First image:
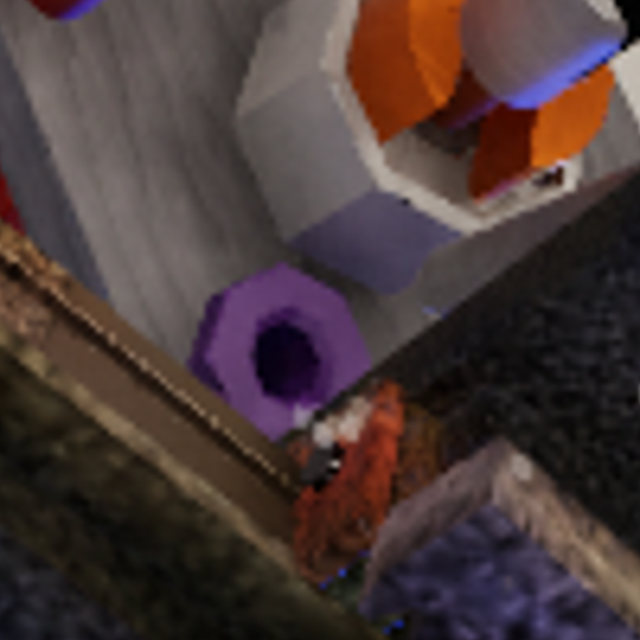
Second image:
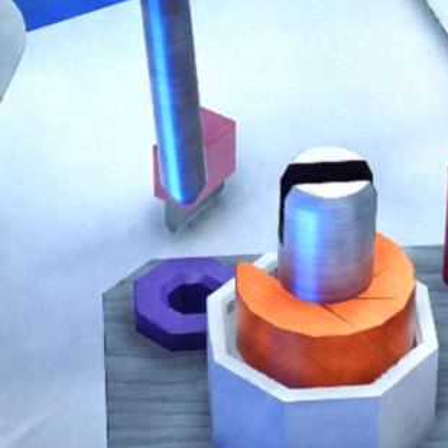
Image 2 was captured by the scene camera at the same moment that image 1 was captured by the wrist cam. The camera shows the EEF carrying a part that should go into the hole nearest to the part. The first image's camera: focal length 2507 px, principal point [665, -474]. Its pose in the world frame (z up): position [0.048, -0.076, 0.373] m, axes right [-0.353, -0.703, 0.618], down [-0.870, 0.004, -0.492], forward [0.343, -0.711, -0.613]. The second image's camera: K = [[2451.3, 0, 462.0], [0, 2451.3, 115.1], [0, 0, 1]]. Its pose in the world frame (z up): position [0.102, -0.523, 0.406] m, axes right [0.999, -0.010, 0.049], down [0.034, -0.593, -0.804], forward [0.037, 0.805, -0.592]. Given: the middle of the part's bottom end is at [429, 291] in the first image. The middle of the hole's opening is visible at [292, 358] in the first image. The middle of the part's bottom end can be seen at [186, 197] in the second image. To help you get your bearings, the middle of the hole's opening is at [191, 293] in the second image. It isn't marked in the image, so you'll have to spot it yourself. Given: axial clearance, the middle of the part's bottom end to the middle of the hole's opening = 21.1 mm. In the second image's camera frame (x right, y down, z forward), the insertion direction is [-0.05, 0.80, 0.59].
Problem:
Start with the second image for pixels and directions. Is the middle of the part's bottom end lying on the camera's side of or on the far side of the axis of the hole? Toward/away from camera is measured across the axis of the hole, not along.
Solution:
camera's side

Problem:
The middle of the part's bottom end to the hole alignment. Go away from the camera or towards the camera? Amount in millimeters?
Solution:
2.4 mm away

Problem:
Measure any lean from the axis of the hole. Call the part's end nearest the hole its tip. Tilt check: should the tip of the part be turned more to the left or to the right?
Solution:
left

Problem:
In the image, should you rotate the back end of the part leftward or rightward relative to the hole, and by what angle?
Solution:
Rightward, 4°
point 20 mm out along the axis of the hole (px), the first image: [402, 297]
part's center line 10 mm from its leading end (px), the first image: [492, 265]
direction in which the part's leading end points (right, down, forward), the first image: [-0.66, 0.43, 0.62]
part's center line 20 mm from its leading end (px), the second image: [174, 92]
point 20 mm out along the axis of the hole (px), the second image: [189, 193]
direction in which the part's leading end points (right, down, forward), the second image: [0.02, 0.79, 0.61]
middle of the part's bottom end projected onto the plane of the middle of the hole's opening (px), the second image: [188, 303]
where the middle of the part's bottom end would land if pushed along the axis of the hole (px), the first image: [312, 355]

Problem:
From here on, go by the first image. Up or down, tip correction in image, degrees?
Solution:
Down 4°

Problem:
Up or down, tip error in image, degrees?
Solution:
Up 4°
